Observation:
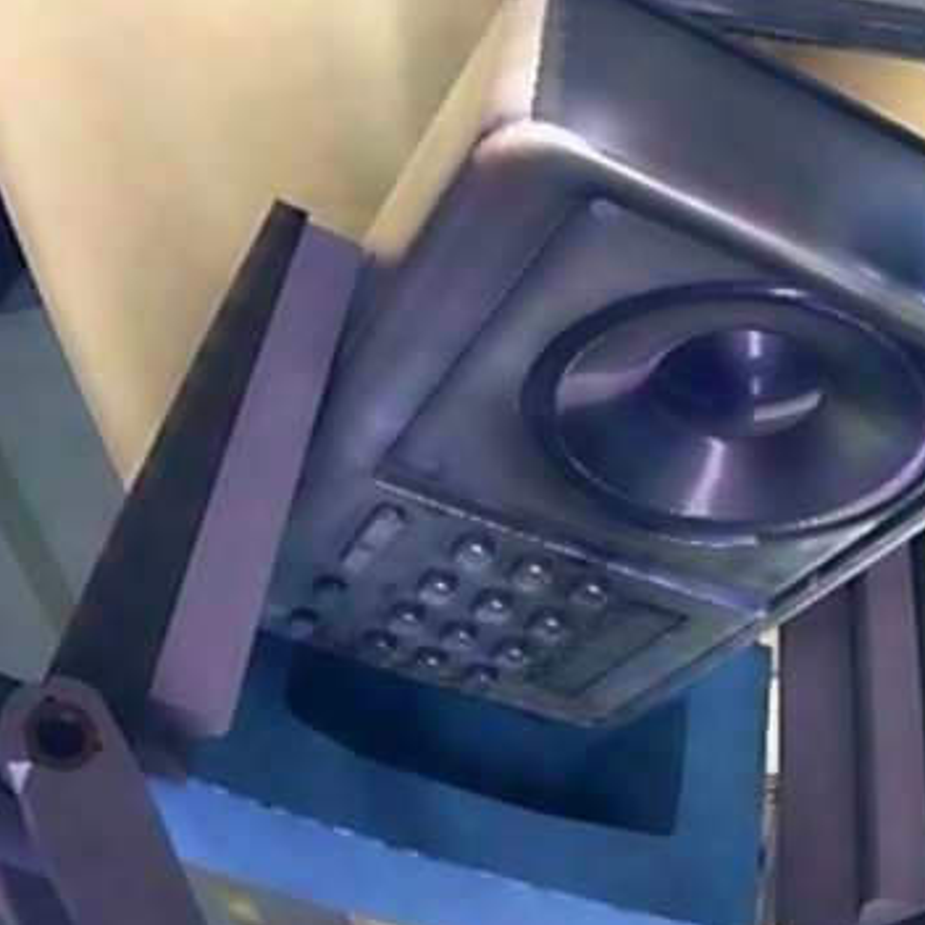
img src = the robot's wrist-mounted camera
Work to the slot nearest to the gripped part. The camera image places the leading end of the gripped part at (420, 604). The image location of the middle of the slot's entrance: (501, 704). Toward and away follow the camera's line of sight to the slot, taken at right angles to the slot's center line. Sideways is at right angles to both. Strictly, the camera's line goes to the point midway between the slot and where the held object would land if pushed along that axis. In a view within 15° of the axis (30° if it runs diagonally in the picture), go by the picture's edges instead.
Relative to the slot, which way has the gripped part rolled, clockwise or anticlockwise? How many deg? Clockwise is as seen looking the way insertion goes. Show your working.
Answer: Across its leading end, its midline runs from (232, 538) to (595, 661)
Matched to the slot, that would run from (234, 533) to (595, 665)
So it's rolled about 2° anticlockwise
So: anticlockwise, 2°

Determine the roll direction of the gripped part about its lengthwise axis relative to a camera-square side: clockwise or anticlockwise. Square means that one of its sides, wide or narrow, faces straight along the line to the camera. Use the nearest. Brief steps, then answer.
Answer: Across its leading end, its midline runs from (232, 538) to (595, 661)
Square to the camera, that would run from (281, 464) to (563, 741)
So it's rolled about 30° anticlockwise
So: anticlockwise

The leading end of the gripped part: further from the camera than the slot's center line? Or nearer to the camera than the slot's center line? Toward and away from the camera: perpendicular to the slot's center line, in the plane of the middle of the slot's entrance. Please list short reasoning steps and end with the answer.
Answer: Leading end at (420, 604), slot at (501, 704)
Gap along the axis ≈ 7.7 mm
Pushed straight in, it lands at (402, 620)
Its miss has a component of 26.1 px nearer to the camera
Scale that way ≈ 5.15 px/mm
Offset = 26.1 / 5.15 = 5.1 mm
So: nearer

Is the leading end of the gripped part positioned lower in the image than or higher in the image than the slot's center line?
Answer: higher

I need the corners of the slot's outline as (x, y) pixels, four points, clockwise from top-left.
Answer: (323, 543), (691, 679), (675, 851), (273, 725)

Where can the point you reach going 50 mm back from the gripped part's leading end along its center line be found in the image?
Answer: (562, 460)

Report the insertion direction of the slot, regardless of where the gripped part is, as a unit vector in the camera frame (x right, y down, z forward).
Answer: [-0.48, 0.56, 0.68]

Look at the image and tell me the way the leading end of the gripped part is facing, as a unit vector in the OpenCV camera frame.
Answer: [-0.45, 0.58, 0.68]

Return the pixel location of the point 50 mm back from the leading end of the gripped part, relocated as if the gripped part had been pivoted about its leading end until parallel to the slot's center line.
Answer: (570, 467)

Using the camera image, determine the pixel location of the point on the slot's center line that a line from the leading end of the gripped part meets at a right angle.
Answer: (522, 691)
